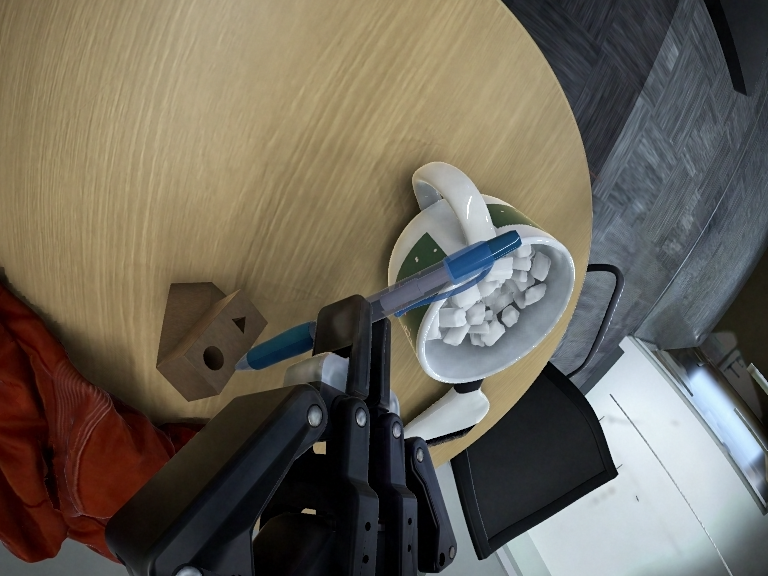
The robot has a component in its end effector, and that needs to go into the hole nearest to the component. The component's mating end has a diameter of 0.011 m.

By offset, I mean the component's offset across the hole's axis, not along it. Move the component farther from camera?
No
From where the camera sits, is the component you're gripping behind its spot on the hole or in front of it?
Behind
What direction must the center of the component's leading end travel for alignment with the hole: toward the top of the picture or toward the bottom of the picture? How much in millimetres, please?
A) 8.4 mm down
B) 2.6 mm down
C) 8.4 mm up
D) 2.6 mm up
C
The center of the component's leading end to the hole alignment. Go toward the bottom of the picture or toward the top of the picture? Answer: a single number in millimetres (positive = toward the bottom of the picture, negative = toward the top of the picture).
-8.4
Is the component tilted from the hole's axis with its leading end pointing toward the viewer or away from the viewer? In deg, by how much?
Toward, 4°
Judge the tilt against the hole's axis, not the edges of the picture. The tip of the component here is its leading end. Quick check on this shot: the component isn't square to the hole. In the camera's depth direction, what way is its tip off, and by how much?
Toward the camera, 4°
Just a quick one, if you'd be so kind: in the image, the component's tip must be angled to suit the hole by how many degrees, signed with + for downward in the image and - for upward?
-4°
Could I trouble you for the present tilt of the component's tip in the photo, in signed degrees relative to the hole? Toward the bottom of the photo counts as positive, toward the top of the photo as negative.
+4°
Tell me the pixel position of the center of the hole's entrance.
(213, 358)
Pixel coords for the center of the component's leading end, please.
(235, 368)
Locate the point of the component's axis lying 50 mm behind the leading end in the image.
(311, 334)
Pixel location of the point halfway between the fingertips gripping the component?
(354, 313)
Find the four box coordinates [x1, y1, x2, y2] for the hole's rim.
[203, 346, 223, 370]
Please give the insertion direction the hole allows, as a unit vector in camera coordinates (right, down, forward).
[-0.84, 0.33, 0.42]
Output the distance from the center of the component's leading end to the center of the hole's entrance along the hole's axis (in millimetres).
11.5 mm
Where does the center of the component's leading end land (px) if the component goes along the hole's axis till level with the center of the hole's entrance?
(222, 372)
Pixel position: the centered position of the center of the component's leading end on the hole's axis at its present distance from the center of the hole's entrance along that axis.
(226, 353)
